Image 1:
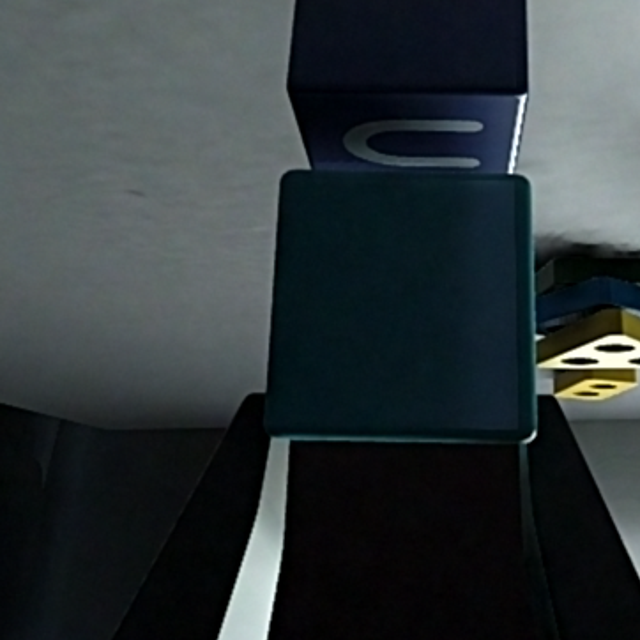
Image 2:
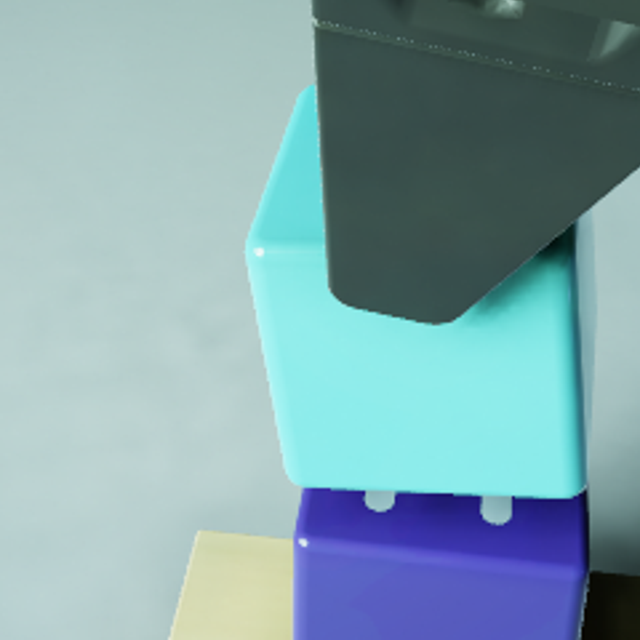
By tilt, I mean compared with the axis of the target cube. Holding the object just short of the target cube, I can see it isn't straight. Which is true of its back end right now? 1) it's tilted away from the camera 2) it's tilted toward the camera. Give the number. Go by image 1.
1
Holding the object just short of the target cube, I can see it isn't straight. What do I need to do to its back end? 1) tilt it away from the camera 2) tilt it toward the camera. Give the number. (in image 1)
2
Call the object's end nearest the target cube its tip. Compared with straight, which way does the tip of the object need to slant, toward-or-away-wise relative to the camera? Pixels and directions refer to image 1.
Away from the camera
